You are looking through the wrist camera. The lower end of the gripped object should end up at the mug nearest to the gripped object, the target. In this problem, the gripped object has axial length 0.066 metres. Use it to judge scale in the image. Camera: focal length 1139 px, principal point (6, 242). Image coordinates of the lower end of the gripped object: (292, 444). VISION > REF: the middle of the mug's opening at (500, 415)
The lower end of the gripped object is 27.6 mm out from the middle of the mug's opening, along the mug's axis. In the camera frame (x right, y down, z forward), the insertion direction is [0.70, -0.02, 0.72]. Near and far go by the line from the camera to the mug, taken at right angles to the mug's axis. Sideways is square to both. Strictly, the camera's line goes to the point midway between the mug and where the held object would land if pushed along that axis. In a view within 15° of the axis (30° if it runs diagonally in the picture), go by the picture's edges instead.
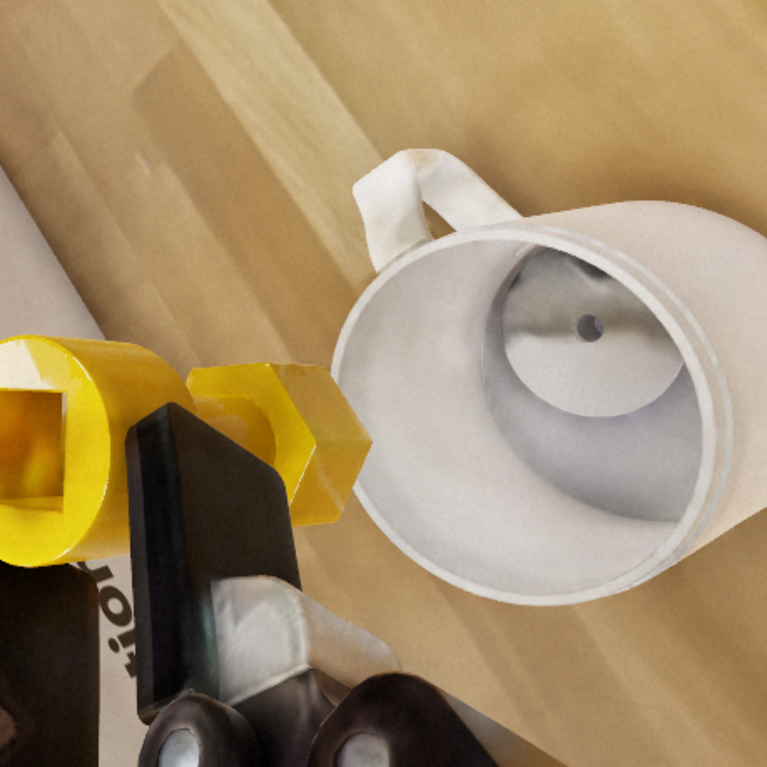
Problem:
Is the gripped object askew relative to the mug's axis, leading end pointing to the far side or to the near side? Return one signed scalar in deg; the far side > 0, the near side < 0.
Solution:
+3.1

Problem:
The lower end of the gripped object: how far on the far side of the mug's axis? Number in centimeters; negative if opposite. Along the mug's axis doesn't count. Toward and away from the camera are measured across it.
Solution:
+2.31

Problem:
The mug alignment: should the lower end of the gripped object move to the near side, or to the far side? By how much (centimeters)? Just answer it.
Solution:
Near side, 2.31 cm

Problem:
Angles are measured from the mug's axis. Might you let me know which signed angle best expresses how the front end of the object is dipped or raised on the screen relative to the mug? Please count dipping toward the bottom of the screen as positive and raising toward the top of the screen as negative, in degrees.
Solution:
+7.1°

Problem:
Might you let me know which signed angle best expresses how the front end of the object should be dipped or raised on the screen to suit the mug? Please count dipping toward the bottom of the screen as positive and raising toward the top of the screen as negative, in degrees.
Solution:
-7.1°
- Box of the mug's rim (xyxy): [338, 241, 701, 594]
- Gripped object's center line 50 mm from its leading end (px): (103, 448)
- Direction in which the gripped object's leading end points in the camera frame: [0.69, 0.12, 0.71]
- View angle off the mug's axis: 22.5 degrees
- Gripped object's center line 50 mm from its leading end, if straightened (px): (101, 499)
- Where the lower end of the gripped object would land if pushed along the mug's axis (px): (370, 422)
